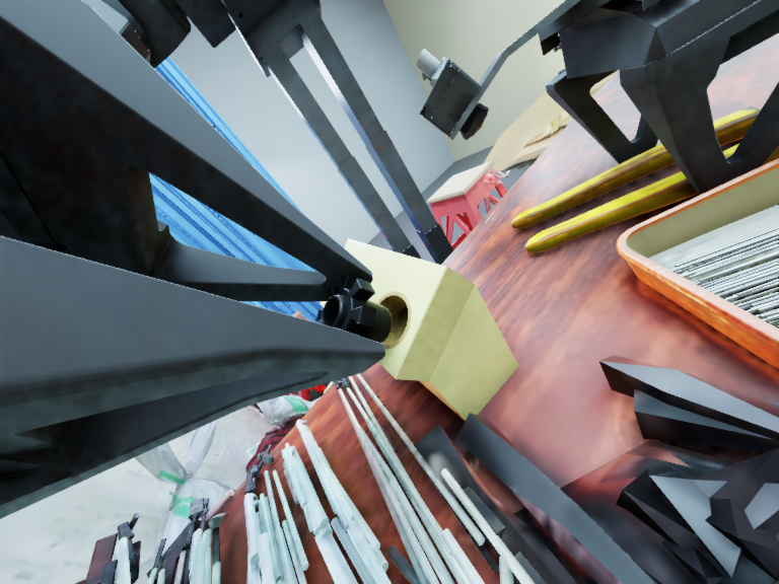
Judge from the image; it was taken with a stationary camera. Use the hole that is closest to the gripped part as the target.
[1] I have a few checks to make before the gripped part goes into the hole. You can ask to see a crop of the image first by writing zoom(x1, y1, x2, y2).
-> zoom(290, 260, 440, 410)
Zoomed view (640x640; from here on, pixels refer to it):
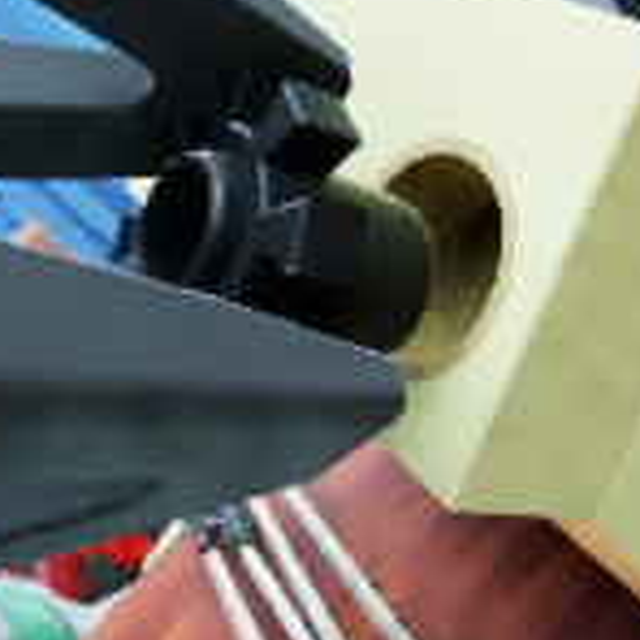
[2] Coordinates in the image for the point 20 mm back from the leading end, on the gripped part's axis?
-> (170, 227)
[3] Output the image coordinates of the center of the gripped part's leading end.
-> (383, 282)
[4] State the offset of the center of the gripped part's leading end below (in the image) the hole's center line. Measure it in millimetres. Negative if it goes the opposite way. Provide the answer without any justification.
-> 3.0
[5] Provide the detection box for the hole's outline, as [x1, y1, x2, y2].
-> [351, 152, 502, 364]
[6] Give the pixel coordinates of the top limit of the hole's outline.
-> (450, 151)
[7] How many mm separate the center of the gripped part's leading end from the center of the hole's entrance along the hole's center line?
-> 2.6 mm
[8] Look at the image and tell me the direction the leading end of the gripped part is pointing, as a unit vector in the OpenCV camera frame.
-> [0.72, 0.28, 0.63]
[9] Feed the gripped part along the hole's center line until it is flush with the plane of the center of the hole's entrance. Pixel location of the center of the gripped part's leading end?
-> (406, 287)
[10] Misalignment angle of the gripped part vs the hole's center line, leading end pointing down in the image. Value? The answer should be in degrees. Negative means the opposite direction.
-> -0.3
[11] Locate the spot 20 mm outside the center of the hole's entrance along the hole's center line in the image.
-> (222, 196)
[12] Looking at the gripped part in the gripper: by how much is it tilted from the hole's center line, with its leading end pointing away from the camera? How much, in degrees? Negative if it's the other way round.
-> -1.0
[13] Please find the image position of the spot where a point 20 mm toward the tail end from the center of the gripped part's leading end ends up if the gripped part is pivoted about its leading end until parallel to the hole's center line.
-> (172, 226)
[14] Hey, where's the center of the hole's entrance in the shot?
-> (422, 255)
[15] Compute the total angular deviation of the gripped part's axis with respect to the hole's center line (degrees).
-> 1.0°
